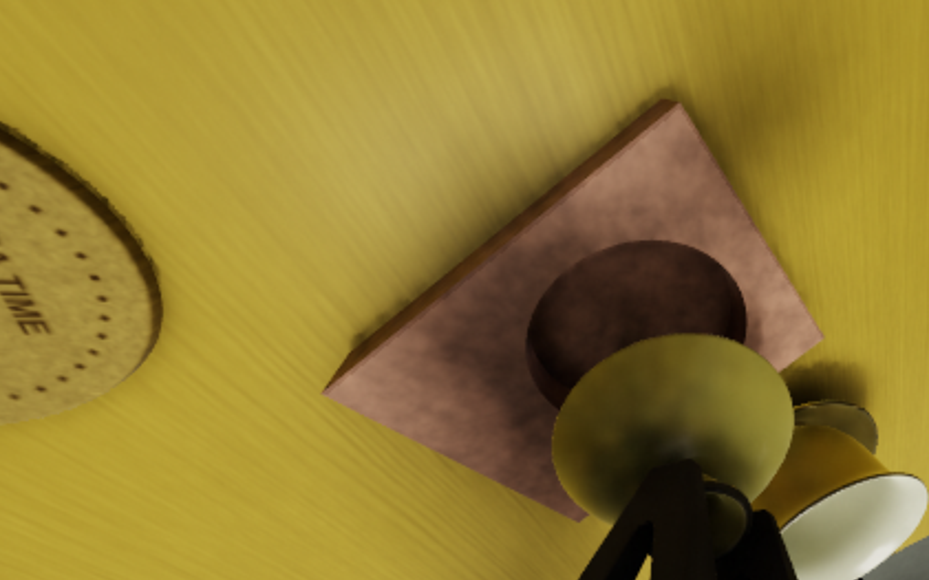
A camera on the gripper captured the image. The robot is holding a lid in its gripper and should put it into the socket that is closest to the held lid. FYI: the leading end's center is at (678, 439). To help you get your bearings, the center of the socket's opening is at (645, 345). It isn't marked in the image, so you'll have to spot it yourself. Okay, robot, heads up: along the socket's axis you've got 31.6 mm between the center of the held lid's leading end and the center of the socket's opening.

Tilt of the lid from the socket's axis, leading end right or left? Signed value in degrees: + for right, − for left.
5

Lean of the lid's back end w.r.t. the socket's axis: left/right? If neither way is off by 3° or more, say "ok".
Left

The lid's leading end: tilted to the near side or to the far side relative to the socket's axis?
Far side

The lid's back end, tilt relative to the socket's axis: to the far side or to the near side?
Near side

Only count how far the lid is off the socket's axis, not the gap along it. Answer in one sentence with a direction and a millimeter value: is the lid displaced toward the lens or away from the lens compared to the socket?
It is displaced 16.5 mm away from the lens.

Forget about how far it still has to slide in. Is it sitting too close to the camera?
No

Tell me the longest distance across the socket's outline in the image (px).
226

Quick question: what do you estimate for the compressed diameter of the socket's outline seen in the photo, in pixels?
182

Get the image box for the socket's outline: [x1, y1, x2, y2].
[525, 240, 746, 428]

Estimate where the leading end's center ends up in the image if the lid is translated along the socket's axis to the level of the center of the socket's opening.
(656, 378)

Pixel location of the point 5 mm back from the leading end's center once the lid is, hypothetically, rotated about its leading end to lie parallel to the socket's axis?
(683, 451)
